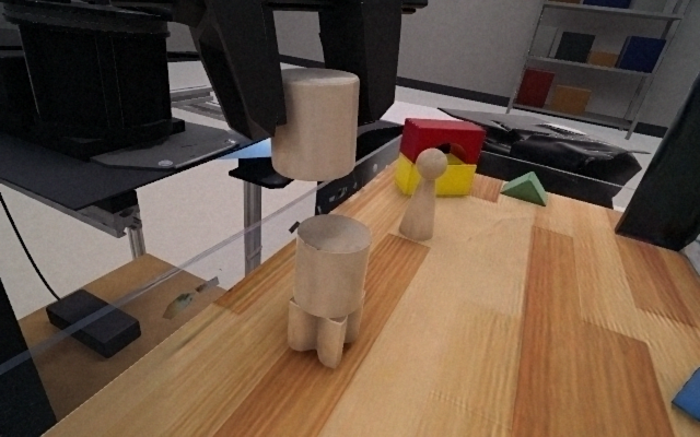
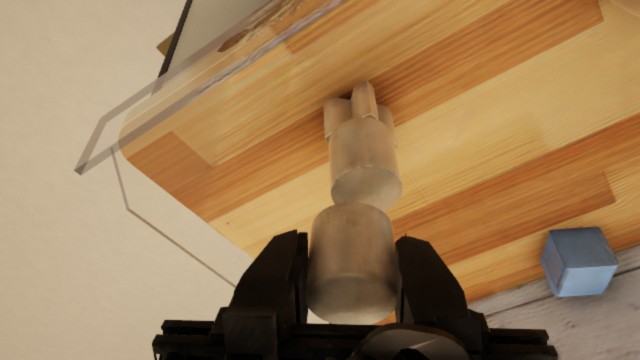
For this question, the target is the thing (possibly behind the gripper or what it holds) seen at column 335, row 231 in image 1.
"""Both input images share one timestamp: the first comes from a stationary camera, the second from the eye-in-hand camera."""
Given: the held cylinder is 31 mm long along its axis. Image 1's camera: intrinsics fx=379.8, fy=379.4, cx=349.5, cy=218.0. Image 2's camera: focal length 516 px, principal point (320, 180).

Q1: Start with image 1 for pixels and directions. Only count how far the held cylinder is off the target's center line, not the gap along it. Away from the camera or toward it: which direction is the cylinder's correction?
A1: Toward the camera.

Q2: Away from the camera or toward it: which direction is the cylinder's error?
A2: Away from the camera.

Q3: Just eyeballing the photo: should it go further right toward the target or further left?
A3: It should go further right.

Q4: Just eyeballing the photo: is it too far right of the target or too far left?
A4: It's too far left.

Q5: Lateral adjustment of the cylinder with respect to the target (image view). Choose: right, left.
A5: Right

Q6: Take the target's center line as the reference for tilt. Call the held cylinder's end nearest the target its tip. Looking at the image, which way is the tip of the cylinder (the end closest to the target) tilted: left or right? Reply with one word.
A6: right

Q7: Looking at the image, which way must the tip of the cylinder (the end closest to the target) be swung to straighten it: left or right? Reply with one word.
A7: left
